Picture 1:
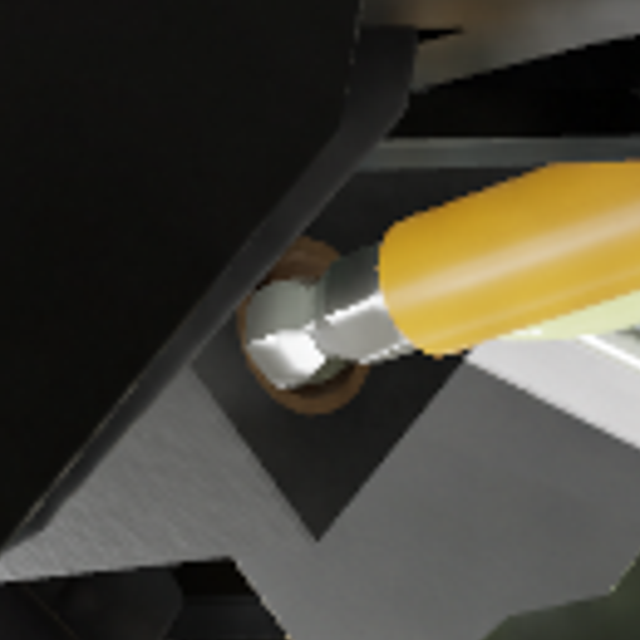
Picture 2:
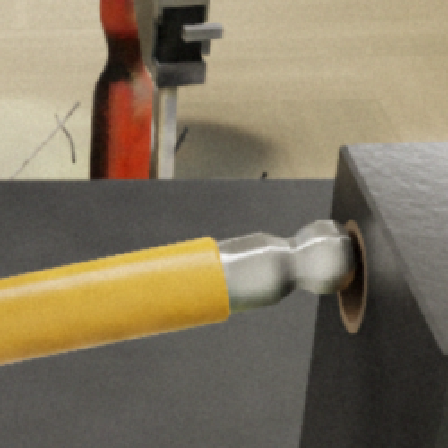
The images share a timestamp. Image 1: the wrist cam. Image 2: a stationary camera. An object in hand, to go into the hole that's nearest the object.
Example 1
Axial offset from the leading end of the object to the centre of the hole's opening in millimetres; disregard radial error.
0.9 mm

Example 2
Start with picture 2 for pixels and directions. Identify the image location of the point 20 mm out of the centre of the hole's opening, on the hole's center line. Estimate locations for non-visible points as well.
(131, 283)

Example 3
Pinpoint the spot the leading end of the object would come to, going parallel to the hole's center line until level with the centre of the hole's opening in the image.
(360, 251)

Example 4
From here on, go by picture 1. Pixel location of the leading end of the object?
(271, 341)

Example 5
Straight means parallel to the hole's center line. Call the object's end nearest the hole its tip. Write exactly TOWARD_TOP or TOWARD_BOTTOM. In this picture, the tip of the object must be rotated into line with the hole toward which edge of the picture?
TOWARD_TOP

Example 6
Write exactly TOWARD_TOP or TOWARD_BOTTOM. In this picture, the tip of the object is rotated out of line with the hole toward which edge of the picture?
TOWARD_BOTTOM

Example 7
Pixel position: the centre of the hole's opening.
(307, 325)

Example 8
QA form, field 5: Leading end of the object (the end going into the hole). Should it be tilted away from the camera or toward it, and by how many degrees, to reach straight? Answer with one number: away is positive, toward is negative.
9°

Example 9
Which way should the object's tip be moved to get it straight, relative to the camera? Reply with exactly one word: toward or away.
away

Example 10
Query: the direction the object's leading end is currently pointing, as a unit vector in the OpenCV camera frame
[-0.74, 0.28, 0.61]

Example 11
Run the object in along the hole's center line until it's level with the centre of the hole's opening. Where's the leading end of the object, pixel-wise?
(260, 343)

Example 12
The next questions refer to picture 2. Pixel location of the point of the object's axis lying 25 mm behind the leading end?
(72, 308)

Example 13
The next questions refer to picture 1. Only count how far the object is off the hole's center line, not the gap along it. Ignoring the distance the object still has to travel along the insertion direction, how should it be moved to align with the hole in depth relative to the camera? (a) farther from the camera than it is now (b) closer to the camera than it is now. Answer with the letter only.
a

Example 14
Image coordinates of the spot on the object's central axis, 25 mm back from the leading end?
(616, 218)

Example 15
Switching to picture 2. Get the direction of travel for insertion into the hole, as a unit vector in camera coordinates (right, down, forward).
[1.00, -0.03, -0.03]

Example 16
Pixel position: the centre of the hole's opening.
(351, 276)

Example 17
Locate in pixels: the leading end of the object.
(349, 252)

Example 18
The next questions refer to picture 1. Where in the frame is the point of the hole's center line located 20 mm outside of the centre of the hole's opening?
(550, 277)
